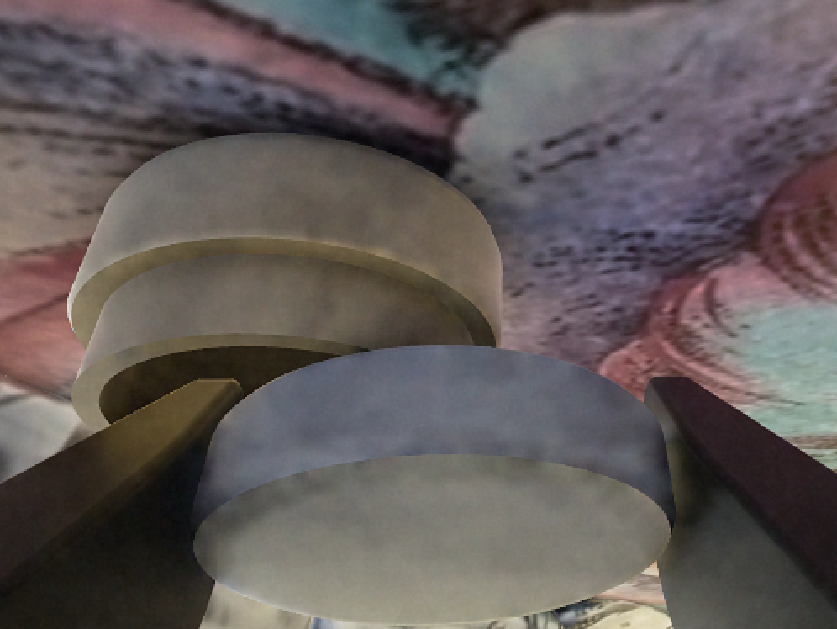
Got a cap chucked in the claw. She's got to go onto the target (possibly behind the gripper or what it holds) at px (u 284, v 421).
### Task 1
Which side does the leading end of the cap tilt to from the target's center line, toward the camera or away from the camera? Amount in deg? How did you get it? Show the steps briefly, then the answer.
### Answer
If it were straight, the cap would be seen about 71° from end-on
It's seen about 66° from end-on
Its back end leans 71 - 66 = 5° toward the camera, so its leading end points away from the camera
Answer: 5 degrees away
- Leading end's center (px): (446, 461)
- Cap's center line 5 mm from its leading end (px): (444, 518)
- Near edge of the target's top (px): (275, 333)
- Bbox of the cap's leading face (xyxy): [211, 341, 662, 540]
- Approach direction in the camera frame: [-0.06, -0.78, 0.62]
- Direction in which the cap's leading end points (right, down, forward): [-0.07, -0.72, 0.69]
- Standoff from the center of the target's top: 3.6 mm
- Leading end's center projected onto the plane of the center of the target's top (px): (448, 422)
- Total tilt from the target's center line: 6 degrees
